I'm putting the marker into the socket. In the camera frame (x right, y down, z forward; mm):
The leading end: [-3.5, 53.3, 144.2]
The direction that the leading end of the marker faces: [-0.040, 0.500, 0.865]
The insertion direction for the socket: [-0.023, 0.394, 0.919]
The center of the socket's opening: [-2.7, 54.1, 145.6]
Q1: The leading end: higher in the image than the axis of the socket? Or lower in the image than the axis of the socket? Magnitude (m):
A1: higher, 0.0002 m

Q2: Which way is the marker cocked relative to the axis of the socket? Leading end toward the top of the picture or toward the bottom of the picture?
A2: down

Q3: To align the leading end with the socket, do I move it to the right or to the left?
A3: right

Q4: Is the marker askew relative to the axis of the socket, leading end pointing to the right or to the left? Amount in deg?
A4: left, 1°
